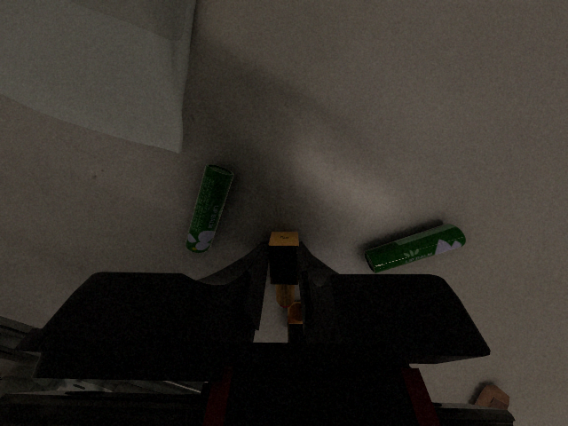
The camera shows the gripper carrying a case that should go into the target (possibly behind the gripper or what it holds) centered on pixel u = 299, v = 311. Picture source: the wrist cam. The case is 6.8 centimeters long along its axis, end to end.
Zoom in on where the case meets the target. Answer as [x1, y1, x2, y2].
[240, 240, 340, 340]
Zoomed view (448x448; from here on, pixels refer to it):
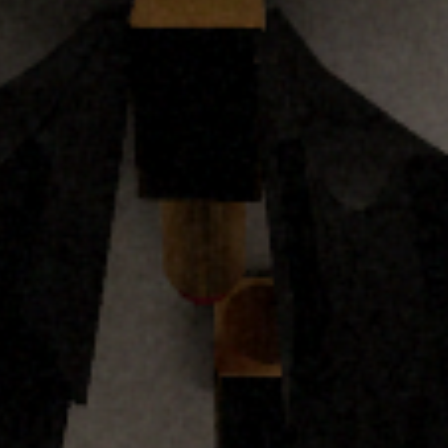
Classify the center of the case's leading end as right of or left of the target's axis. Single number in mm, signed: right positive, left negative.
-13.3
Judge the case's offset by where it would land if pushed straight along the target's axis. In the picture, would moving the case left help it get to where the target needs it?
No
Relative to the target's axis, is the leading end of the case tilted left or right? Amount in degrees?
0 degrees
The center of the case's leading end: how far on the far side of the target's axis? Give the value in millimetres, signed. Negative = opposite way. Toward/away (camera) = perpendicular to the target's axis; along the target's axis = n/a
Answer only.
1.0
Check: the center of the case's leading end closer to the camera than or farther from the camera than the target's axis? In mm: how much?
1.0 mm farther
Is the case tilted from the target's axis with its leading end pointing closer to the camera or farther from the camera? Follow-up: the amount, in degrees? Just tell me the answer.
1 degree farther
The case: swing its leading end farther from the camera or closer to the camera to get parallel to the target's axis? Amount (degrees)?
1 degree closer
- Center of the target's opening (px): (268, 321)
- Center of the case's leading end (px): (204, 280)
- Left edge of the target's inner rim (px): (222, 320)
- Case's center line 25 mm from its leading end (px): (202, 185)
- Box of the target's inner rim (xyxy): [222, 283, 314, 363]
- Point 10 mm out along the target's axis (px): (268, 285)
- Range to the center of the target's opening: 18.7 cm
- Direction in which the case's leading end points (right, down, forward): [0.02, 0.94, 0.35]
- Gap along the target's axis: 9.8 mm
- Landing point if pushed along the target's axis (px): (205, 316)
